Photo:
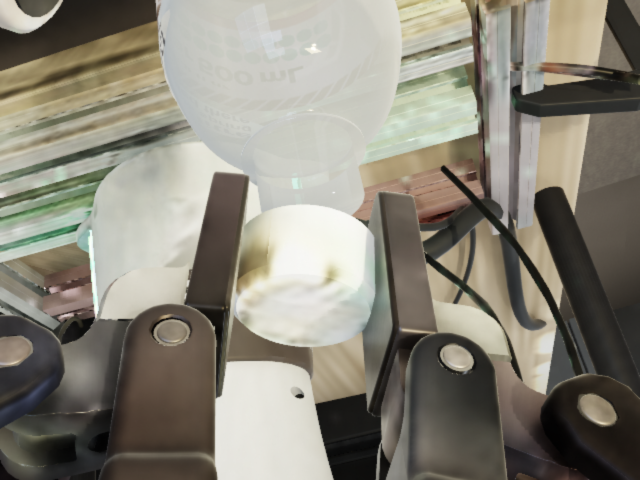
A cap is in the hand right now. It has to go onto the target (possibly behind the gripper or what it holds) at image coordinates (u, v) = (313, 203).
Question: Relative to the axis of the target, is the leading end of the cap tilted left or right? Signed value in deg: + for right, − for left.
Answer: 11
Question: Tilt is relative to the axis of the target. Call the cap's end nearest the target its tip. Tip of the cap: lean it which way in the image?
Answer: Left
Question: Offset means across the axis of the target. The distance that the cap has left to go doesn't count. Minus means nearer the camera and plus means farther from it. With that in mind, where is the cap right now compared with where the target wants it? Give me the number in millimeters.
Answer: -16 mm
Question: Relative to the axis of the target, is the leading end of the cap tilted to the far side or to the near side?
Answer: far side
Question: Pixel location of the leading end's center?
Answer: (307,251)
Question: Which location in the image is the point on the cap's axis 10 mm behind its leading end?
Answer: (304,294)
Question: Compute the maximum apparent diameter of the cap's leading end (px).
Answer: 141
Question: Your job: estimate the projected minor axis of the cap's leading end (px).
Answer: 86
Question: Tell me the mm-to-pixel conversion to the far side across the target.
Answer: 2.3
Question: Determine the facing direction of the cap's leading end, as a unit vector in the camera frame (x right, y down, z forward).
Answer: [0.04, -0.78, 0.62]
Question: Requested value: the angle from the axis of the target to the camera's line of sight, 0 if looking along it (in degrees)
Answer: 58
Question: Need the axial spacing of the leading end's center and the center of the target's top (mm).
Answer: 21
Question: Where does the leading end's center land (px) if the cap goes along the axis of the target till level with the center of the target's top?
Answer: (291,165)
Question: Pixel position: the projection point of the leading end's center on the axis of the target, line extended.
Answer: (328,283)
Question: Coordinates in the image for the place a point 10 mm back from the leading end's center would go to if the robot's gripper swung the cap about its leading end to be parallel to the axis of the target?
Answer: (315,298)
